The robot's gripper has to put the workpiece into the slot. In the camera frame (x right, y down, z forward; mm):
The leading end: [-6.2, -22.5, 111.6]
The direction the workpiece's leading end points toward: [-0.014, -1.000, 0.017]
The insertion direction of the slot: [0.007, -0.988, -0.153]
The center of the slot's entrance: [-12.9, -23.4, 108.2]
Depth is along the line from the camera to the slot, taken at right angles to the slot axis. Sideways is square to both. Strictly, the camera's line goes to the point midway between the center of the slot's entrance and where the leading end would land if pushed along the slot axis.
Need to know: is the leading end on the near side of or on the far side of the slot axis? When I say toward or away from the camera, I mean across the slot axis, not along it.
far side
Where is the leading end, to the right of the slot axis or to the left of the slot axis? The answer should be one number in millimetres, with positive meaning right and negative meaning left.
7.0
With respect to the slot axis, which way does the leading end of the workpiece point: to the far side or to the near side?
far side
